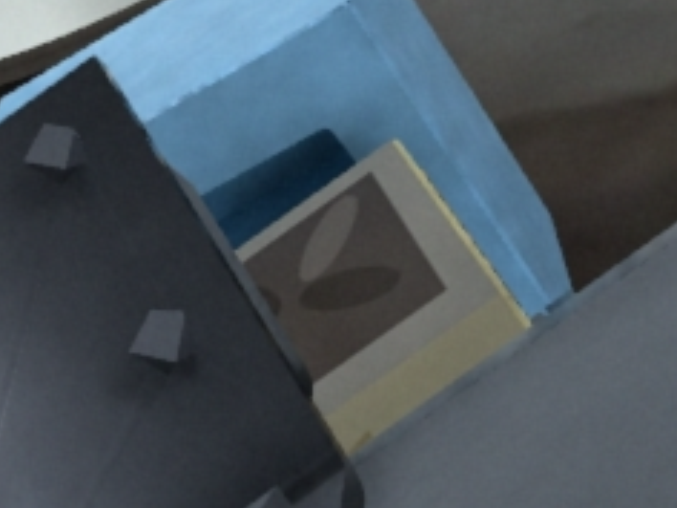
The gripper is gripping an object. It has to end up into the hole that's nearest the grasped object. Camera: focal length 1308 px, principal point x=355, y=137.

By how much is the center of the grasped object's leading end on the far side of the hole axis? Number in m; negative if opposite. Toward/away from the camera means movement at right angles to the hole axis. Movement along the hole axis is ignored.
-0.0079
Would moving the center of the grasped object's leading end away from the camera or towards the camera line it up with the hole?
Away
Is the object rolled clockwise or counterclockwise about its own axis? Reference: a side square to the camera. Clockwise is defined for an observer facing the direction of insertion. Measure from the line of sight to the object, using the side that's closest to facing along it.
Counterclockwise
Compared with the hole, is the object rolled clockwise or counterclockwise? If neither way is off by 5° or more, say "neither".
neither
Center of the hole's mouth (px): x=229, y=244
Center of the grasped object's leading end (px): x=293, y=269
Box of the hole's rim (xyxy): [66, 124, 395, 353]
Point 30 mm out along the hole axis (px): x=218, y=339
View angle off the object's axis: 32°
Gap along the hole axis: 0.0189 m
